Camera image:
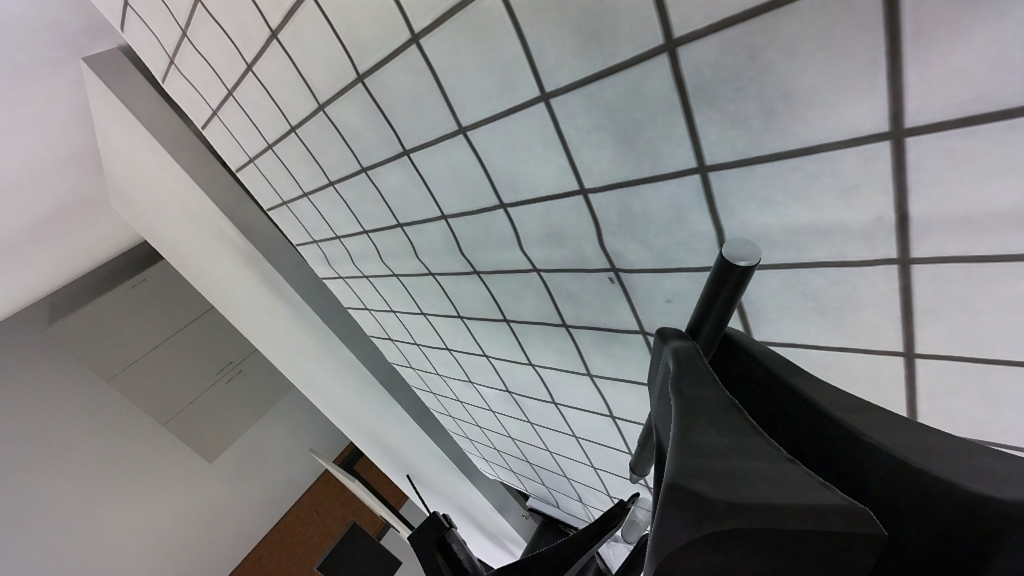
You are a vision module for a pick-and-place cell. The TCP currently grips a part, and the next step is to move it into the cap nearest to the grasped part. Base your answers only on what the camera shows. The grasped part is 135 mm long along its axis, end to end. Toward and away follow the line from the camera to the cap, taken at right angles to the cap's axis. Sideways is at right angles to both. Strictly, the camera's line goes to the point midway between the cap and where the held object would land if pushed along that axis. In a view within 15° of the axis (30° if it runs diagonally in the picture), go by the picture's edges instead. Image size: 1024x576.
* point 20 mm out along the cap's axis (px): (653, 494)

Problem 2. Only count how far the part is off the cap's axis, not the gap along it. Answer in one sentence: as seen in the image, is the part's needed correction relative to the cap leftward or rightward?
Its needed correction is rightward.
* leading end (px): (633, 480)
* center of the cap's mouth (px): (644, 509)

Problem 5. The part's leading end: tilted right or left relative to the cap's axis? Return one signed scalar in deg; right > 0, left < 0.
0
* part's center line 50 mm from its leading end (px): (657, 429)

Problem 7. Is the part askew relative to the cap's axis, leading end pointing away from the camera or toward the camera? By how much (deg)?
toward, 1 degree
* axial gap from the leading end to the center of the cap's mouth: 6.8 mm
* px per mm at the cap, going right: 2.6
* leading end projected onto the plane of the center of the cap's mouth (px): (631, 485)

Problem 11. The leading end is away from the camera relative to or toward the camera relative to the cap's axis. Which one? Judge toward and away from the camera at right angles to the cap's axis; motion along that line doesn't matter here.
away
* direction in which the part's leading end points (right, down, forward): [0.04, 0.68, 0.73]
